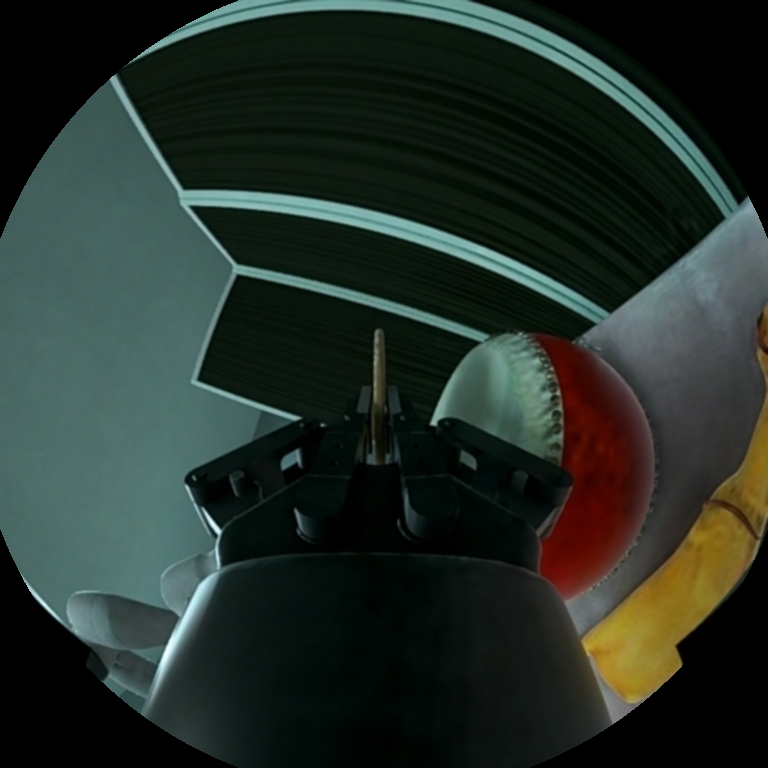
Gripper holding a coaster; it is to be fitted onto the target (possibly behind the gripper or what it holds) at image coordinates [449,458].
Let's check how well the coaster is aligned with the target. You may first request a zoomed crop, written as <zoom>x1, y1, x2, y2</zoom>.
<zoom>270, 230, 680, 640</zoom>
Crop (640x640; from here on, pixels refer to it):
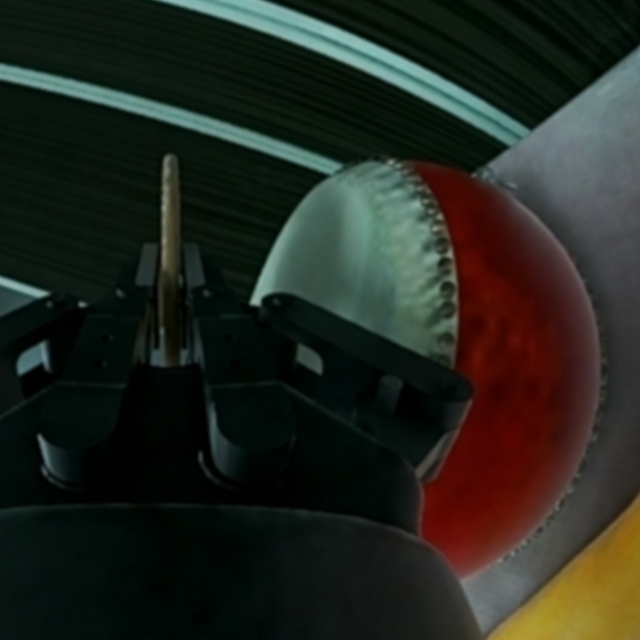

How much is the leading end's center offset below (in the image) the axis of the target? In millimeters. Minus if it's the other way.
-2.4

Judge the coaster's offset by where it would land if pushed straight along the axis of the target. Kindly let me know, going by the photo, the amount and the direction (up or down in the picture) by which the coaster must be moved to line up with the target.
Down, 2.4 mm

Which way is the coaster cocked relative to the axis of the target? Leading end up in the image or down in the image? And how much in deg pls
Up, 16°

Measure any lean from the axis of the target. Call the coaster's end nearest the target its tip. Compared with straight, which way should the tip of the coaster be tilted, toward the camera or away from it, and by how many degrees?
Away from the camera, 5°

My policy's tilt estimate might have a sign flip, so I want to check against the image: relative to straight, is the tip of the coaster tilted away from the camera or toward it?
The tip is tilted toward the camera.

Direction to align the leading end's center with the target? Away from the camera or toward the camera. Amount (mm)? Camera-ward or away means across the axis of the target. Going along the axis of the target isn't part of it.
Unclear from this view: probably between 3.0 mm toward and 7.0 mm away. A closer look or another angle would help.

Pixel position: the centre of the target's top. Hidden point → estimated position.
(280, 357)

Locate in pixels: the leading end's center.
(177, 325)

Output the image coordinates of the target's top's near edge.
(380, 381)

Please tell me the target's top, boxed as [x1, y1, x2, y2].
[217, 173, 391, 549]

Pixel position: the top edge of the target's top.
(319, 181)

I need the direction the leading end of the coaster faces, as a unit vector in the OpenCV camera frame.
[1.00, -0.01, 0.02]

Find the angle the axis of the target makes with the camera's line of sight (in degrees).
70°

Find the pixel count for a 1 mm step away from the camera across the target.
0.7

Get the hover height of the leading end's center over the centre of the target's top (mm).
54.2 mm

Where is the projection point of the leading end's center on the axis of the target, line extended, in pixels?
(175, 329)

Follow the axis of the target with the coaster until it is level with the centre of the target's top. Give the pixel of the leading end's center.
(283, 352)

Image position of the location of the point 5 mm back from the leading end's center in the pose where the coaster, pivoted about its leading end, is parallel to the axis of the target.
(166, 322)
